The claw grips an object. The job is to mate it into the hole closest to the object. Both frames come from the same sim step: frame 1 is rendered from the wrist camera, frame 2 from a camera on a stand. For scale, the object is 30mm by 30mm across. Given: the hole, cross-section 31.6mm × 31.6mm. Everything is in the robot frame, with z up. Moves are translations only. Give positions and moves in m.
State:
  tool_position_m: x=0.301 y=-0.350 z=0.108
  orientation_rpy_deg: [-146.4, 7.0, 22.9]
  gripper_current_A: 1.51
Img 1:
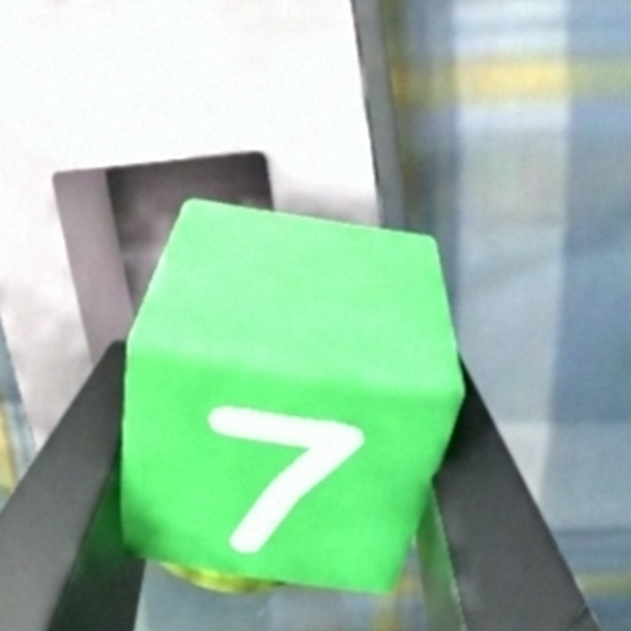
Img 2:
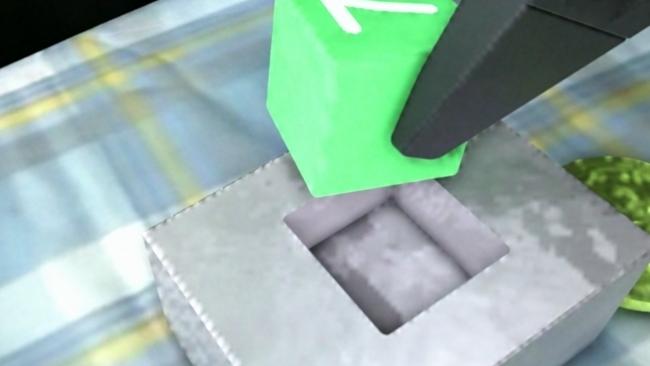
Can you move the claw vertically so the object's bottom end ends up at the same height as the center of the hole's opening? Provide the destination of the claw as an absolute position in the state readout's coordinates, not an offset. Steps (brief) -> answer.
Now at x=0.301 y=-0.350 z=0.108
Move by x=0.000 y=0.000 z=-0.008
x: 0.301 + 0.000 = 0.301
y: -0.350 + 0.000 = -0.350
z: 0.108 - 0.008 = 0.100
Answer: x=0.301 y=-0.350 z=0.100

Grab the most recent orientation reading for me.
[-146.4, 7.0, 22.9]
